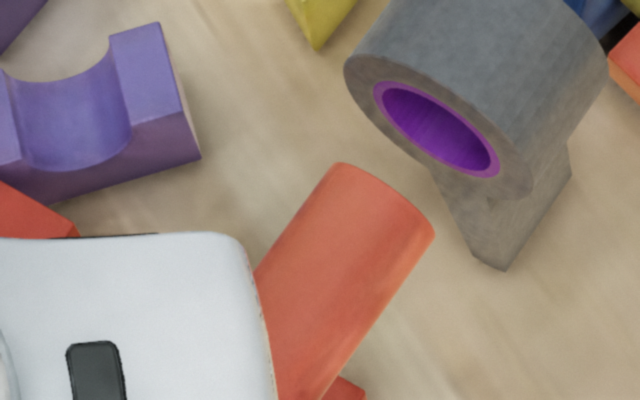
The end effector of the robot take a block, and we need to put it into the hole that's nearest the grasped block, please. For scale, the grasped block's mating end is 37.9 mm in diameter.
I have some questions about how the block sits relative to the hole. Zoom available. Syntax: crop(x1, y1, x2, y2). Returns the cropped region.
crop(160, 10, 550, 400)
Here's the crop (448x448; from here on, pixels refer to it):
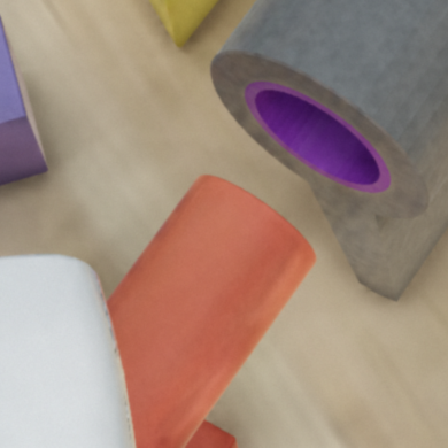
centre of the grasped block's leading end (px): (257, 218)
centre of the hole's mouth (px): (316, 137)
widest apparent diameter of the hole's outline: 148 px
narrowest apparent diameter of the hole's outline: 50 px
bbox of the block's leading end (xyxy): [198, 173, 317, 263]
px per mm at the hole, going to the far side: 1.3
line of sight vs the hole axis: 70.0°
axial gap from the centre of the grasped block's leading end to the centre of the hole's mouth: 27.6 mm
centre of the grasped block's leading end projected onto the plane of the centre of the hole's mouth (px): (316, 136)
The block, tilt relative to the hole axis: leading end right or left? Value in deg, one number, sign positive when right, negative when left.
0.6
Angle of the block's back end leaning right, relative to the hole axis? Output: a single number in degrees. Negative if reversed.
-0.6
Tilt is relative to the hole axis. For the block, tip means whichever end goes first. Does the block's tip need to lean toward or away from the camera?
It needs to lean away from the camera.
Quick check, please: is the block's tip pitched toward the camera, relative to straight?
Yes
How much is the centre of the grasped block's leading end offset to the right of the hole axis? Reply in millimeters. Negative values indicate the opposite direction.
-0.3
